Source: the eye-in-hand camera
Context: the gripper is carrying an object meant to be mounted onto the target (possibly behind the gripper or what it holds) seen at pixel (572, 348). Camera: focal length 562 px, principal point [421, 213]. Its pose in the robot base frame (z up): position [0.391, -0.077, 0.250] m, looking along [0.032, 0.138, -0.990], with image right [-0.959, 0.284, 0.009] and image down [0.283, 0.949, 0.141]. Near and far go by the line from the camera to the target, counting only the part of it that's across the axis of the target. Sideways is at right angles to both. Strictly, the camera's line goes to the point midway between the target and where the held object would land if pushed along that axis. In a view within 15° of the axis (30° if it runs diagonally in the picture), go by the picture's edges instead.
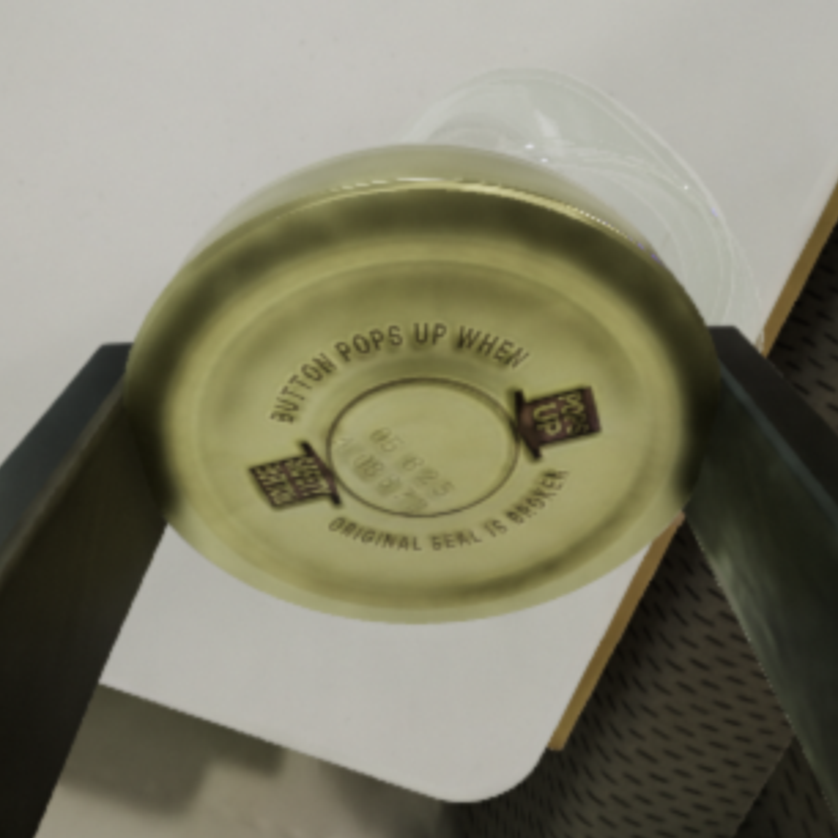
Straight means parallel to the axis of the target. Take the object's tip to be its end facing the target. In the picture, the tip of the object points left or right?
right
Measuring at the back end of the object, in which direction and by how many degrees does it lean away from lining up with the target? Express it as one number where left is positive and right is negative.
+6°
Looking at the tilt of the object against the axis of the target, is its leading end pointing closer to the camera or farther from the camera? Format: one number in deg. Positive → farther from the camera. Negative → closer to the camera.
-16
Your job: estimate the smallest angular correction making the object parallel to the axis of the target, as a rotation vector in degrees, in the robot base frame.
[17, -4, 0]
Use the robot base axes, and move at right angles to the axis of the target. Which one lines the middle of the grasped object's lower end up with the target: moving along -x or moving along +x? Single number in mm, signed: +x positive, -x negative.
-21
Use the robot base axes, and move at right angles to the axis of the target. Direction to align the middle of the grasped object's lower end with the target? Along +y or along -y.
+y
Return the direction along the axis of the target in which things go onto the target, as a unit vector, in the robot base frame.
[0.00, 0.00, -1.00]
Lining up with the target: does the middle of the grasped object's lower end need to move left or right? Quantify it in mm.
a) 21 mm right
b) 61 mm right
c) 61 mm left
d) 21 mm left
a
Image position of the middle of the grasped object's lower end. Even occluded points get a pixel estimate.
[422, 385]
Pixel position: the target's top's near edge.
[508, 163]
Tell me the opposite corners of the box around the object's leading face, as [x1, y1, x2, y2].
[158, 140, 680, 551]
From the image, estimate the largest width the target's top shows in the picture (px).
390
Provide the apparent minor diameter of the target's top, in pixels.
367
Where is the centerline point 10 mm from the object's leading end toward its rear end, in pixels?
[424, 449]
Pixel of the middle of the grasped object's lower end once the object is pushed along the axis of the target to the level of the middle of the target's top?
[421, 354]
